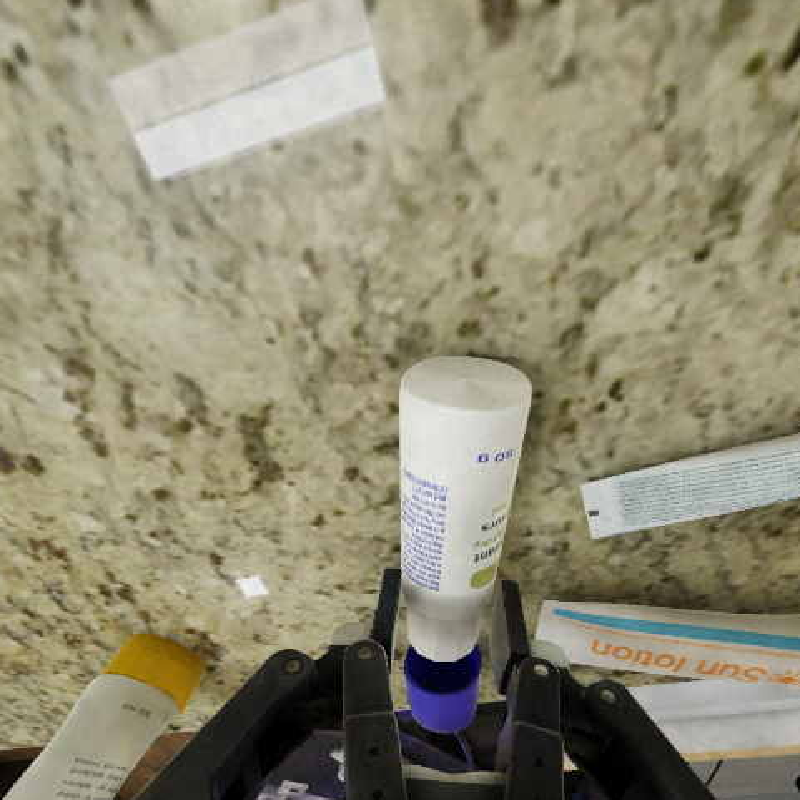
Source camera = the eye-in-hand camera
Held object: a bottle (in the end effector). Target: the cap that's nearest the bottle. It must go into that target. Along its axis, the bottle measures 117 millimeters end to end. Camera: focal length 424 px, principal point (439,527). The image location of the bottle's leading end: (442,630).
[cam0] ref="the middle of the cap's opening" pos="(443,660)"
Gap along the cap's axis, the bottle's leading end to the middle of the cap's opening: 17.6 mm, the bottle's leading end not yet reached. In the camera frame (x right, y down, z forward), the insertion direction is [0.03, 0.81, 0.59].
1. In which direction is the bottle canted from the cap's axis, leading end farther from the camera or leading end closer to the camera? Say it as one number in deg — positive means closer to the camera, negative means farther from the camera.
-6
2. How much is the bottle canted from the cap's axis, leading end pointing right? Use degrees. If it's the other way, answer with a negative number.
-4
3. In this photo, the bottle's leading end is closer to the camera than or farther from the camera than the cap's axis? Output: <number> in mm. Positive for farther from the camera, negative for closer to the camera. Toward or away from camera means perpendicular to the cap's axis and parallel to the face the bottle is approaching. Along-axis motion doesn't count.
+3.4
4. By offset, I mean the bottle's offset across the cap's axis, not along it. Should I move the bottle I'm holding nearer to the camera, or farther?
I should move it nearer.
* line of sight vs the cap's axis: 36 degrees
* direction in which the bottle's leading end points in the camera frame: [-0.05, 0.74, 0.67]
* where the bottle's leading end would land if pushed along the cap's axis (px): (443,654)
